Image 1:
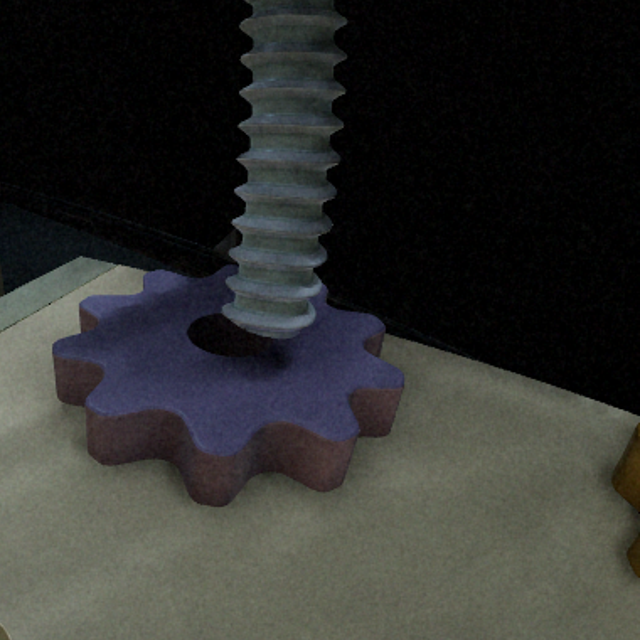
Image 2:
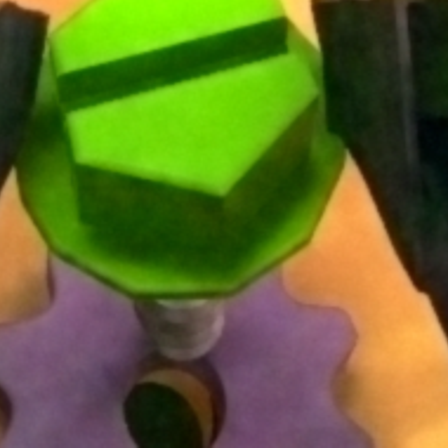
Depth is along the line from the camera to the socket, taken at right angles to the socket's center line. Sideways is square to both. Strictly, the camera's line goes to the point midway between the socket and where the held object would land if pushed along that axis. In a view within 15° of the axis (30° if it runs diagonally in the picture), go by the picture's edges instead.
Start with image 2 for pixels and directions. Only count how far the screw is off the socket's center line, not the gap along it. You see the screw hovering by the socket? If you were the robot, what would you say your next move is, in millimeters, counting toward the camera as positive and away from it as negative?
+8.2 mm
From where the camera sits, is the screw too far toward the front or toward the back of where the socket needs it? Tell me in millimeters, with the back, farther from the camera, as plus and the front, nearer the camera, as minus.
+8.2 mm
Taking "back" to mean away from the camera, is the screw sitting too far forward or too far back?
too far back
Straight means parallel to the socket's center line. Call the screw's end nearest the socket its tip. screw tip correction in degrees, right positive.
-5.1
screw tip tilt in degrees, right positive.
5.1
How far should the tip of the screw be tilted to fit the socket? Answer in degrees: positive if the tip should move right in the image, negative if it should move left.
-5.1°
